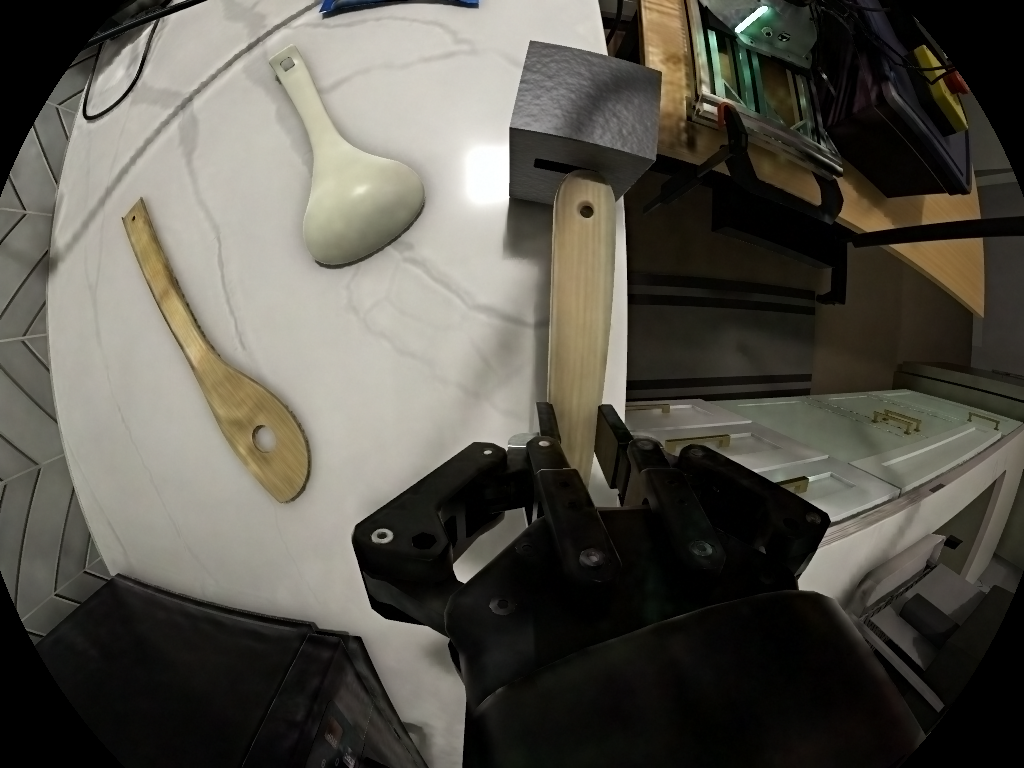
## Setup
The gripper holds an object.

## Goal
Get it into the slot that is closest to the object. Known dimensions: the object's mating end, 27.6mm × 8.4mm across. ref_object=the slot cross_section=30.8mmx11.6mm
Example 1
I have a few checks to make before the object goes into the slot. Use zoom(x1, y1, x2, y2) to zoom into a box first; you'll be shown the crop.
zoom(470, 120, 730, 380)
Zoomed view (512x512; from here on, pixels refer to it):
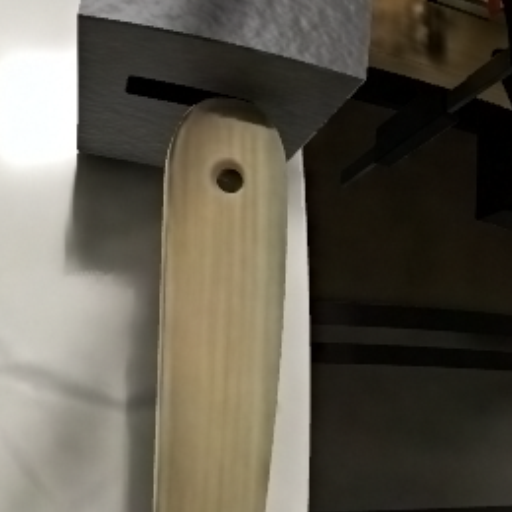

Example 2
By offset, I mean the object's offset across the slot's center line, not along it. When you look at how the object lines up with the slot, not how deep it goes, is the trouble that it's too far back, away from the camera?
No

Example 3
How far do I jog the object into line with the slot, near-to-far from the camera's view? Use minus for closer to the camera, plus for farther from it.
+6.1 mm

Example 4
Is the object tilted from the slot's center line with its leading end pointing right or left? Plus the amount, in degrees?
left, 6 degrees

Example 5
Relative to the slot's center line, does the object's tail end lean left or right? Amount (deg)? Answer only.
right, 6 degrees

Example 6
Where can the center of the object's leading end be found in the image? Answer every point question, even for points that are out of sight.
(228, 102)

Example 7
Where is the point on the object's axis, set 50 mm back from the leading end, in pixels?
(218, 309)

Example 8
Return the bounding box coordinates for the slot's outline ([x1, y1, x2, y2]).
[124, 74, 257, 118]

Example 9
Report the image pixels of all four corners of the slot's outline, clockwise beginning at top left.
(127, 74), (257, 102), (246, 118), (124, 93)

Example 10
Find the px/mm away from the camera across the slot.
1.6

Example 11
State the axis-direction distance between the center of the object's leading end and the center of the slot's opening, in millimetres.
2.5 mm

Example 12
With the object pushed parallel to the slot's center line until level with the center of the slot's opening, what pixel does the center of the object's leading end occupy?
(230, 93)
